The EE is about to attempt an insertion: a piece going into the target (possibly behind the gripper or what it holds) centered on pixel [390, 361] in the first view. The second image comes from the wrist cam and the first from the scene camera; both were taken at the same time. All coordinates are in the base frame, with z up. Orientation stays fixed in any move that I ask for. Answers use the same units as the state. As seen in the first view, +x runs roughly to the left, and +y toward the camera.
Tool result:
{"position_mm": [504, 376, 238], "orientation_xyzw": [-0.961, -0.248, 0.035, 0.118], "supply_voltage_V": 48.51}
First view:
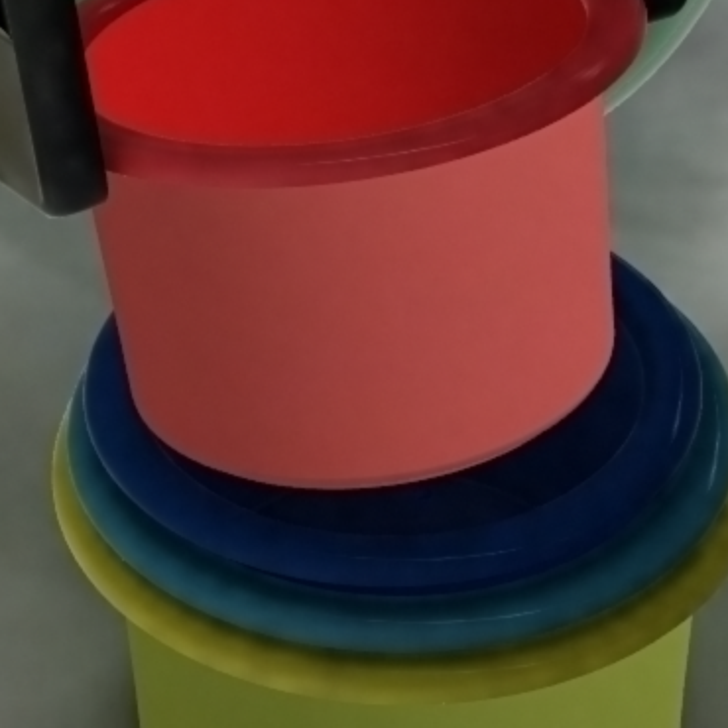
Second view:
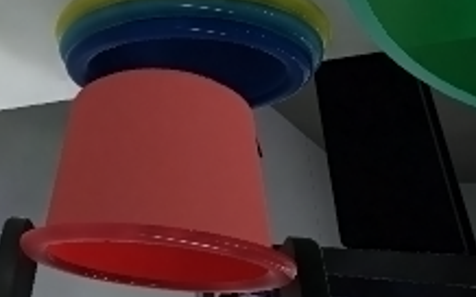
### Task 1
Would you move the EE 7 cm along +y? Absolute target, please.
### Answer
[504, 446, 238]
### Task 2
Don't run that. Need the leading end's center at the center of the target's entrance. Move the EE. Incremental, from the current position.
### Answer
[-2, -11, -7]
